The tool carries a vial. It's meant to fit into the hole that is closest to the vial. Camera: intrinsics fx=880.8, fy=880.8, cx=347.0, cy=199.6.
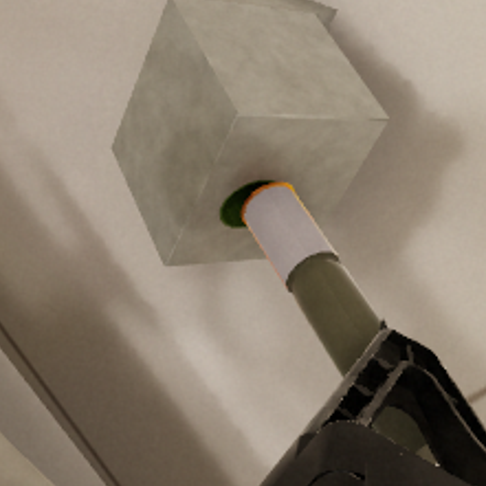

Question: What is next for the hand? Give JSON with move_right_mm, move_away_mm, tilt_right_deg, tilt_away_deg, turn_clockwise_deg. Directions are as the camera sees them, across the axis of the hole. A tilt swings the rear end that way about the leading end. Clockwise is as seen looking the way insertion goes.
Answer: {"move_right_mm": -3.7, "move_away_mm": 1.7, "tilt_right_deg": -3, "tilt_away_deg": 4, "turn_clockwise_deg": 0}

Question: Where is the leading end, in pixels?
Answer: (268, 204)

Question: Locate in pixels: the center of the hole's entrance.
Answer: (252, 204)

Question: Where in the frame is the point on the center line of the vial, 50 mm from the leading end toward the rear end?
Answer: (361, 347)

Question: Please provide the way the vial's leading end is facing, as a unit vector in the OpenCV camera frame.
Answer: [-0.48, -0.65, 0.59]

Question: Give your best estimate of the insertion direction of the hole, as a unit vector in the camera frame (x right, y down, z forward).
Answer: [-0.45, -0.72, 0.53]

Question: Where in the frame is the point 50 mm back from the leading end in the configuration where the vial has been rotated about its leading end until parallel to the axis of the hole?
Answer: (354, 359)

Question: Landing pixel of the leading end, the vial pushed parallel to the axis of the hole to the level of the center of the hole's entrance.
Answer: (262, 194)

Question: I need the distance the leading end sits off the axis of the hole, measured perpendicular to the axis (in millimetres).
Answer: 4.0 mm
